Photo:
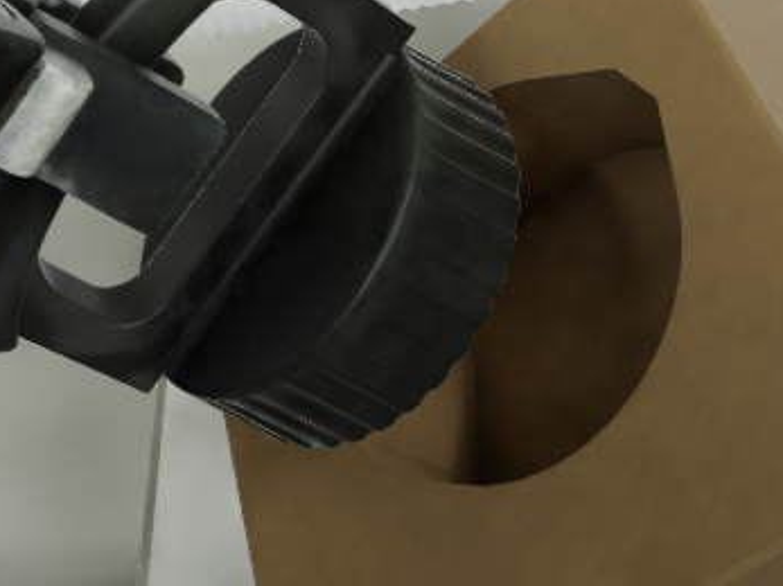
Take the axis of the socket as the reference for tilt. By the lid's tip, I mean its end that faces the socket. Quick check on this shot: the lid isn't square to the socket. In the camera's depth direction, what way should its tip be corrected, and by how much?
Away from the camera, 2.5°

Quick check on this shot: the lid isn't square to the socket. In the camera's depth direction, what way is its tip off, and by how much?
Toward the camera, 2.5°

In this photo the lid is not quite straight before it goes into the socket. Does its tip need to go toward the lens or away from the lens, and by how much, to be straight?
Away from the lens, 2.5°

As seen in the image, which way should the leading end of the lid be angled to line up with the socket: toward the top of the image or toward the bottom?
top

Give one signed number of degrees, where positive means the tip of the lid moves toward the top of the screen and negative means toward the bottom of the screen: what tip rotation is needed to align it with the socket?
3.2

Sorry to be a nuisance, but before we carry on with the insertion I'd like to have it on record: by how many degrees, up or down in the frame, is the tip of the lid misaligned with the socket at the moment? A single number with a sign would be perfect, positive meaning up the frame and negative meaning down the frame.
-3.2°

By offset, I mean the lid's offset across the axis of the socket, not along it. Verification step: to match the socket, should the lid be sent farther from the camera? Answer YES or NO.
NO

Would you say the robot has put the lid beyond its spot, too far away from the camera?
Yes

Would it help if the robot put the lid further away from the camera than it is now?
No

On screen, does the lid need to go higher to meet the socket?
Yes
